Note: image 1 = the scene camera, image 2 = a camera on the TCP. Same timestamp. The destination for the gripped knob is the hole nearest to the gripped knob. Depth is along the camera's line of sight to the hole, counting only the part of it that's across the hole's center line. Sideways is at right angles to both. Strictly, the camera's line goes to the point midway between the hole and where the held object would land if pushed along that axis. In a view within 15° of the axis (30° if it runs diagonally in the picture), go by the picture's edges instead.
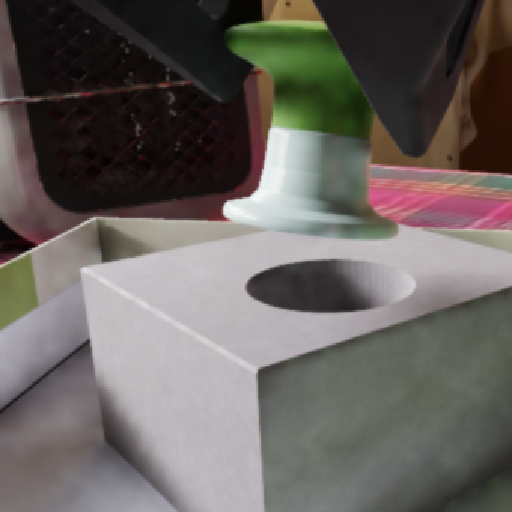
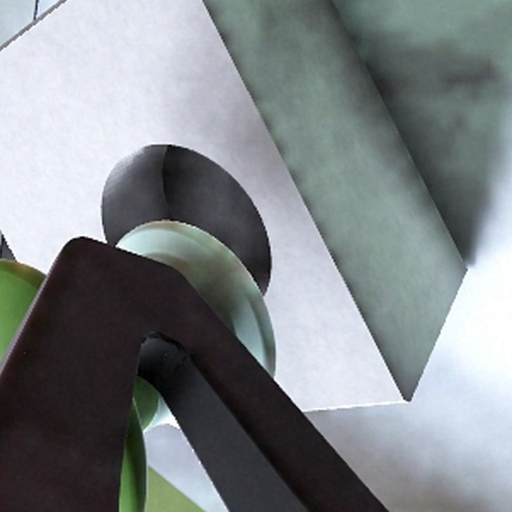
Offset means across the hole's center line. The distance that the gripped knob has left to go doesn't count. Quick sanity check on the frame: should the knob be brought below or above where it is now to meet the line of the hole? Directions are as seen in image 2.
Above
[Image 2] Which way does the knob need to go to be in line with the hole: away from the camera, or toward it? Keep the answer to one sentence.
It needs to go away from the camera.
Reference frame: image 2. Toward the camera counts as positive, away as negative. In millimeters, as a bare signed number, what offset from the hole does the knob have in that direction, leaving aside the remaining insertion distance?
2.7
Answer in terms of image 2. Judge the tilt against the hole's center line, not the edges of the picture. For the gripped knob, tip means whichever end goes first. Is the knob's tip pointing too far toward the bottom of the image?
Yes
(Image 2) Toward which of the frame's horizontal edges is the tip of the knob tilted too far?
Toward the bottom edge
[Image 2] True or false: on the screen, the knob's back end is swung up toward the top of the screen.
True
